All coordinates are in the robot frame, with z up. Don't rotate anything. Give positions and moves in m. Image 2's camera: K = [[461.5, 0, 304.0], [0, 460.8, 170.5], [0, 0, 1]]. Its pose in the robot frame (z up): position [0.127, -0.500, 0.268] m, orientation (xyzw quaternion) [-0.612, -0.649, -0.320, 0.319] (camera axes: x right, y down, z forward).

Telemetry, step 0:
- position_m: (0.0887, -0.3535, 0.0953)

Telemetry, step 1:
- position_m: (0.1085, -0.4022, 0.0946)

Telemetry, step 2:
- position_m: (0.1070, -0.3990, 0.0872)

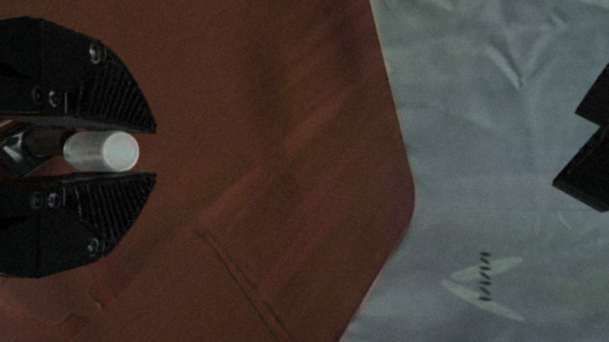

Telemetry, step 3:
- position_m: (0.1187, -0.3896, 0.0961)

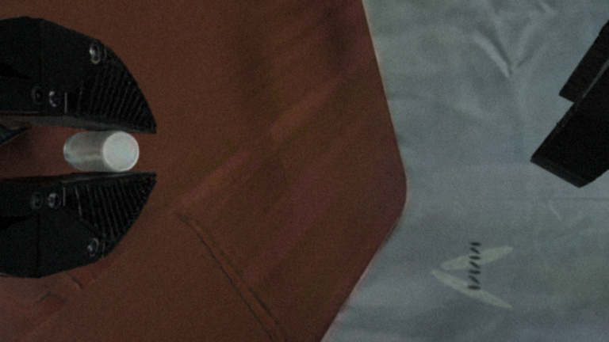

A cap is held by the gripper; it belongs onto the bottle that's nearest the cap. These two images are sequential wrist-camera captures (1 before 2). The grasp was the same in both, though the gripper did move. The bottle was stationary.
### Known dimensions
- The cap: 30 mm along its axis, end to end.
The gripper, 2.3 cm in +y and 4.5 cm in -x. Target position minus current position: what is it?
(-0.0450, 0.0230, 0.0000)
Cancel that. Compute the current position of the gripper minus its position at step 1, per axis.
(0.0102, 0.0126, 0.0015)
